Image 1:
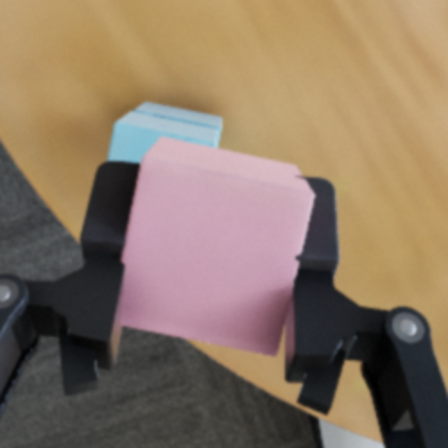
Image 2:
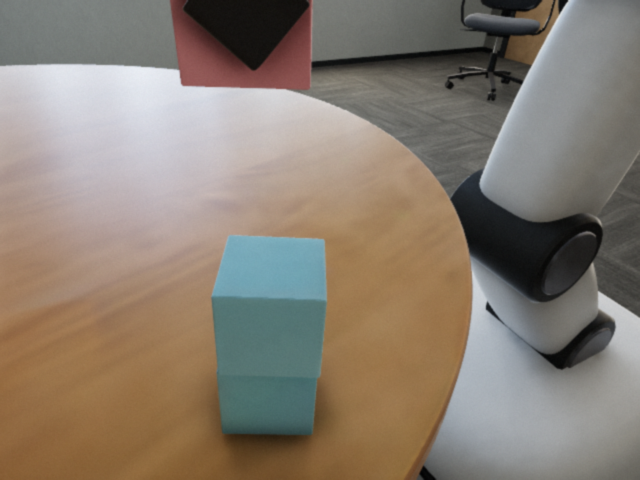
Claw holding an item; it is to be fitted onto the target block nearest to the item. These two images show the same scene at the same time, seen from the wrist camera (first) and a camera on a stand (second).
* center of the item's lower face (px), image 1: [214, 217]
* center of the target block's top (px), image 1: [155, 182]
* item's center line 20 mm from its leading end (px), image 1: [212, 242]
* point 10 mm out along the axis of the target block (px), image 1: [151, 190]
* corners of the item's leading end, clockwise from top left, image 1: [159, 135], [297, 165], [266, 297], [131, 269]
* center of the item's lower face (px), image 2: [252, 72]
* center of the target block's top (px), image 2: [273, 264]
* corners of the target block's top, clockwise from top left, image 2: [227, 233], [325, 237], [327, 301], [209, 297]
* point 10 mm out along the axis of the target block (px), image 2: [273, 235]
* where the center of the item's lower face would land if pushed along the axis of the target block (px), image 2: [256, 231]
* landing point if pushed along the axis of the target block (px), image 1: [217, 173]
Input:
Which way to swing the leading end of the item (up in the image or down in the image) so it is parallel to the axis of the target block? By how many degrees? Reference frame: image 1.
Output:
1.5 deg up
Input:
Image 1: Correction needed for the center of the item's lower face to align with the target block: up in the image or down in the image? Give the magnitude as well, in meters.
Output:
0.0028 m down
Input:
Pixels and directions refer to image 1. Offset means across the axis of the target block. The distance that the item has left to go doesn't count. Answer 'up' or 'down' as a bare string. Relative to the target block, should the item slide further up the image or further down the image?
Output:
down
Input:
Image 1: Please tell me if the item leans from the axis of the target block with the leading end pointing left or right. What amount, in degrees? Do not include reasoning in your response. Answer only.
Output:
0.2 deg left
